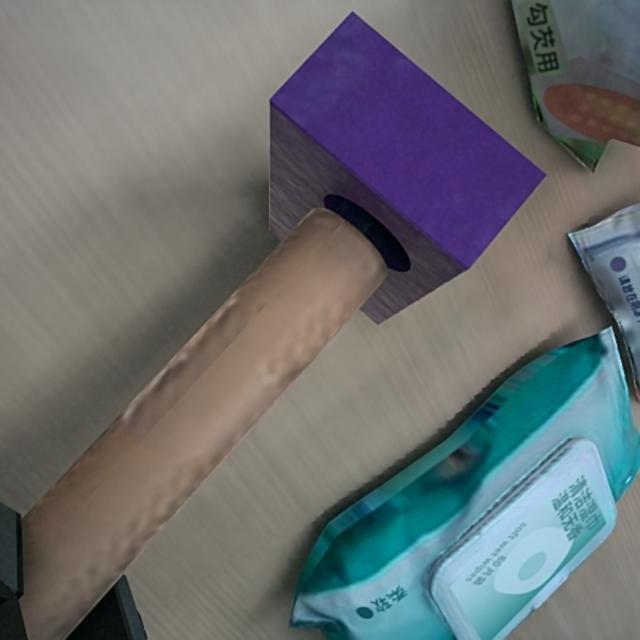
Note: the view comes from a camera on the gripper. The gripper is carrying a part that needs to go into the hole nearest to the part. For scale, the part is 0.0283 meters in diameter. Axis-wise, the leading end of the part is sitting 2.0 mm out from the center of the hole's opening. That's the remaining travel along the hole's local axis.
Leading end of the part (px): (351, 242)
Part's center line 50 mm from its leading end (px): (229, 375)
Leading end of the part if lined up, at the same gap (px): (361, 239)
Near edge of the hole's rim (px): (378, 220)
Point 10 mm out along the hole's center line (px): (342, 261)
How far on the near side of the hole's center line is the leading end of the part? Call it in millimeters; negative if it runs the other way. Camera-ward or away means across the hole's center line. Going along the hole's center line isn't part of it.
-8.5
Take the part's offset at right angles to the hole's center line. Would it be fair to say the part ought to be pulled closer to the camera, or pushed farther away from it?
pulled
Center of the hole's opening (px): (366, 234)
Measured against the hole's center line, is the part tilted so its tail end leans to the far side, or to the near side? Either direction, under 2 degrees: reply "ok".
ok
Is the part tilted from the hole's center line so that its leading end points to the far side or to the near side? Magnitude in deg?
0 degrees
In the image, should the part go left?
No
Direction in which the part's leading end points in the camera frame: [0.66, -0.73, 0.15]
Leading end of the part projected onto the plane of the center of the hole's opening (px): (355, 236)
